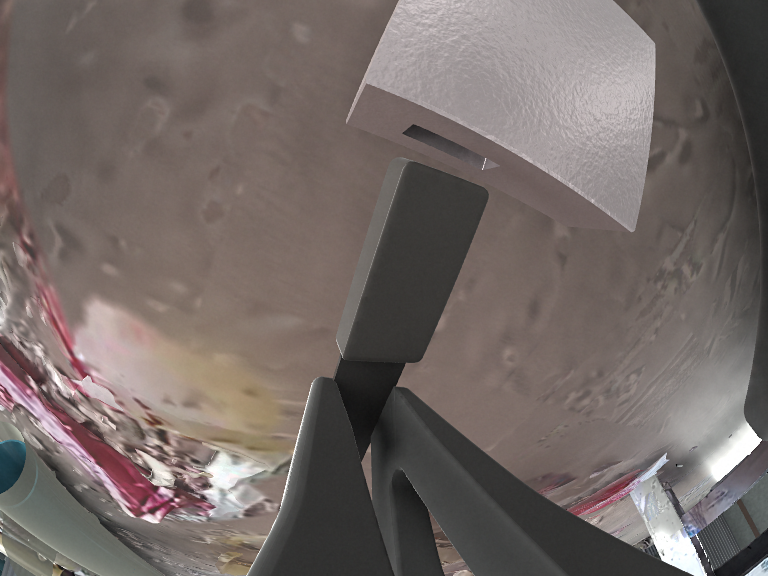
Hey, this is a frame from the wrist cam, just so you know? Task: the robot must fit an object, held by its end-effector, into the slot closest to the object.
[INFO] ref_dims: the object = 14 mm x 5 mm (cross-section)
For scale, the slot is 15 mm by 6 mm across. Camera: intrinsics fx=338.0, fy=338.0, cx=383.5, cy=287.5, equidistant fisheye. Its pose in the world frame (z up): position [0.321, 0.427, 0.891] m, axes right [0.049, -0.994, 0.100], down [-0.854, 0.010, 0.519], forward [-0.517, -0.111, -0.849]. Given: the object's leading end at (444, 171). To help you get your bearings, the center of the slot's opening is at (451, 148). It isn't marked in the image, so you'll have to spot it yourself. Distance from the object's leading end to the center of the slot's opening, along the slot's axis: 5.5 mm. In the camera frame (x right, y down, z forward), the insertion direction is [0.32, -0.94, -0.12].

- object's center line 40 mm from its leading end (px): (361, 398)
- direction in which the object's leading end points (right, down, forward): [0.30, -0.88, -0.36]
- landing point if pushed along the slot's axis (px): (455, 136)
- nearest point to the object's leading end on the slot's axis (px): (440, 180)

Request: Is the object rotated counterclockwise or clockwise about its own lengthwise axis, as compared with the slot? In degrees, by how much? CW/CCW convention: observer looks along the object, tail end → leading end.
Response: clockwise, 11°

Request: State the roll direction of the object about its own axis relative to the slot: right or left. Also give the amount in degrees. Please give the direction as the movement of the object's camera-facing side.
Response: right, 11°

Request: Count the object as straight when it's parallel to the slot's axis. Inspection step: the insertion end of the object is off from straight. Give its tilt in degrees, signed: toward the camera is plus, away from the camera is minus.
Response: 15°

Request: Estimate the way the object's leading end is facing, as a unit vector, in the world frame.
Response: [0.96, -0.27, -0.12]

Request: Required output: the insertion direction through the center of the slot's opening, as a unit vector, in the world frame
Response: [0.88, -0.31, -0.36]

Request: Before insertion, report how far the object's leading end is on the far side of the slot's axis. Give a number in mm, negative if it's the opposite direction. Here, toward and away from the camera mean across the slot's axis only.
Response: -5

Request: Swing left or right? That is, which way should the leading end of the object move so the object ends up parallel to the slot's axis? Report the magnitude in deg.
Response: left, 1°

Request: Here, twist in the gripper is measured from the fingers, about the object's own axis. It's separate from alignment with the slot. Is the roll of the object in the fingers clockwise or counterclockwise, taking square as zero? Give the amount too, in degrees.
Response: clockwise, 10°

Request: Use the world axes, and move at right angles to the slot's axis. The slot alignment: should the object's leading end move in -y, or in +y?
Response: -y
